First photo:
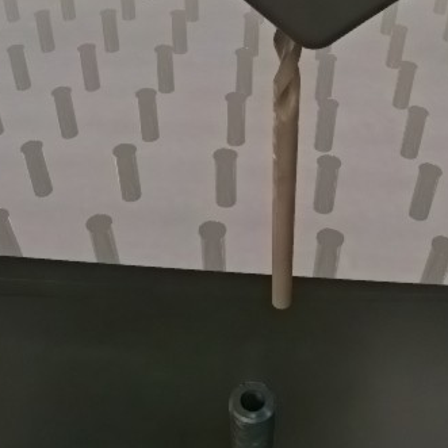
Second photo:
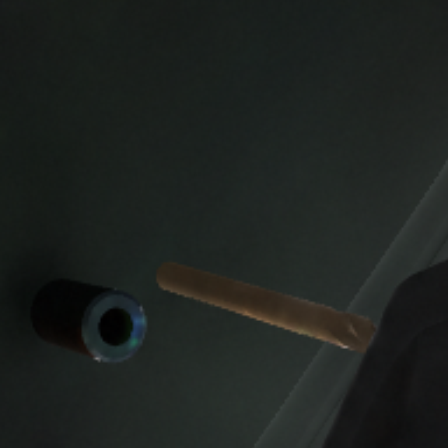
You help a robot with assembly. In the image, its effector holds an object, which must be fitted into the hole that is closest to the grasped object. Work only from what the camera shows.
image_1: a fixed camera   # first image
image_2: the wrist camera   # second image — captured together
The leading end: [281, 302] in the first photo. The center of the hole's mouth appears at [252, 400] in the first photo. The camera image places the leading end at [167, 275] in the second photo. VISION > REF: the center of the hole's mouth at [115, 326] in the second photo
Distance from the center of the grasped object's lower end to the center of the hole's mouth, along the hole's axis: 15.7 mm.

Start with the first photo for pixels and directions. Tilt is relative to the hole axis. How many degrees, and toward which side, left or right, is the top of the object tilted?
2.0 degrees, left
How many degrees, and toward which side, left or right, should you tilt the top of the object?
2.0 degrees, right
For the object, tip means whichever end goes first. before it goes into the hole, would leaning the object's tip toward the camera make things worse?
no
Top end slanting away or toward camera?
toward
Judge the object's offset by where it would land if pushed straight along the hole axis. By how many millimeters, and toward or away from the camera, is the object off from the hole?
5 mm away from the camera.
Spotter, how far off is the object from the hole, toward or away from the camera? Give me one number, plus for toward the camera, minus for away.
-5 mm
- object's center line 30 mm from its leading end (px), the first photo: [285, 96]
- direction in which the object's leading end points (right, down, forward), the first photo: [-0.04, 0.65, 0.76]
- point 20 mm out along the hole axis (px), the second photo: [208, 351]
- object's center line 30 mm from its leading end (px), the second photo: [347, 330]
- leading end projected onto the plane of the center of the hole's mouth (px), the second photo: [99, 262]
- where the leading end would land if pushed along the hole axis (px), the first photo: [276, 369]
